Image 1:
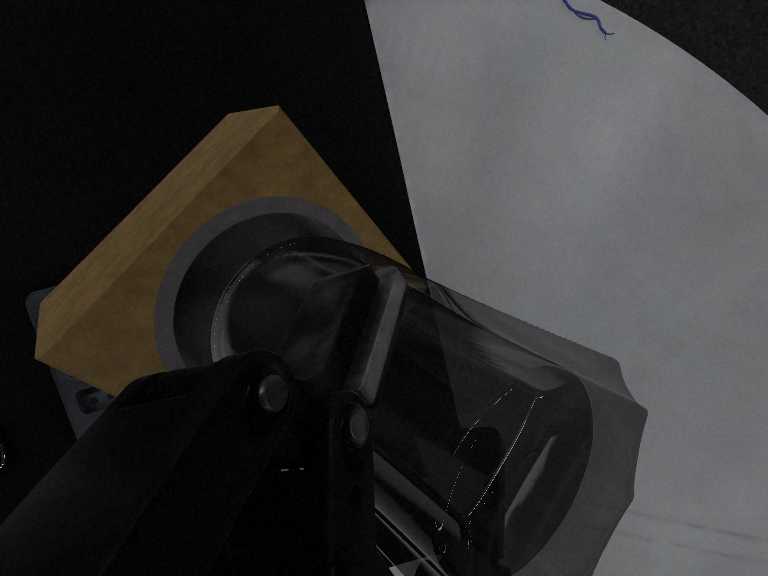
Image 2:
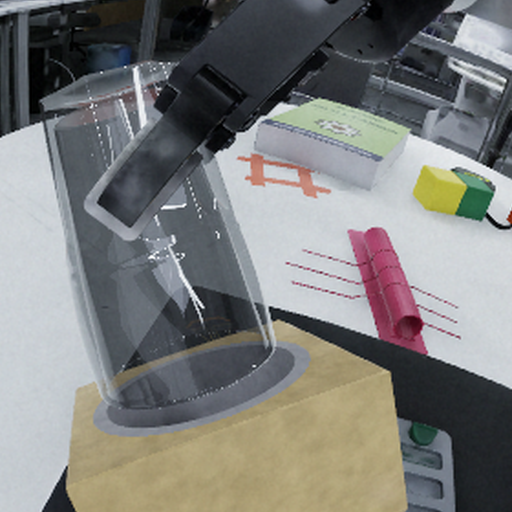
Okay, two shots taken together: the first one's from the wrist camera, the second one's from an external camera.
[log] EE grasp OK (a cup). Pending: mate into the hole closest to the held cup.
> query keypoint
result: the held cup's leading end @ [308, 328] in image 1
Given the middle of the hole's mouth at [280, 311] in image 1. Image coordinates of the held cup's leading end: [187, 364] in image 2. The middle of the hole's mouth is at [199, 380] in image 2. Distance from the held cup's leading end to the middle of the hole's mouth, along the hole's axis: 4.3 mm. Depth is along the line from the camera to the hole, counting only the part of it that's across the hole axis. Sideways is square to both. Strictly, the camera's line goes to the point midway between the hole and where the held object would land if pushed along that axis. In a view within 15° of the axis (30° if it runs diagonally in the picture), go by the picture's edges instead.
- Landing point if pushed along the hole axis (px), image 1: [303, 325]
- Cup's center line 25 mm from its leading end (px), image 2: [170, 310]
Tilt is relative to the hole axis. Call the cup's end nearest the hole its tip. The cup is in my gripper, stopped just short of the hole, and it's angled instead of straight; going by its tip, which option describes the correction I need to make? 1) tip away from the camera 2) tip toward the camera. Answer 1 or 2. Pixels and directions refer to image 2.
2
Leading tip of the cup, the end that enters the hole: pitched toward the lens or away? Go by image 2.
Away
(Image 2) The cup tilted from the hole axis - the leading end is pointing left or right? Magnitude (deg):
0.5° right
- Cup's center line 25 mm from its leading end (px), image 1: [336, 348]
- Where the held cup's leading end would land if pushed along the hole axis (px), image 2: [190, 374]
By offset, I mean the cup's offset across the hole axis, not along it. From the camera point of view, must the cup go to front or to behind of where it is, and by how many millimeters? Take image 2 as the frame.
To front, 12.5 mm
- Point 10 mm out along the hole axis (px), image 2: [192, 357]
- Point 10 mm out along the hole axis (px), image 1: [291, 319]
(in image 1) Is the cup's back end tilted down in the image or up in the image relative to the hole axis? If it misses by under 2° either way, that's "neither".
neither
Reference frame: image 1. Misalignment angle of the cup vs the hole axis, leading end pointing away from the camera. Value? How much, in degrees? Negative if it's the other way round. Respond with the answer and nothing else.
3.7
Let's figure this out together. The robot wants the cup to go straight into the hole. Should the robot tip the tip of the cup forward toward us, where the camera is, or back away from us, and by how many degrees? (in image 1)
Forward toward us, 3.7 degrees.
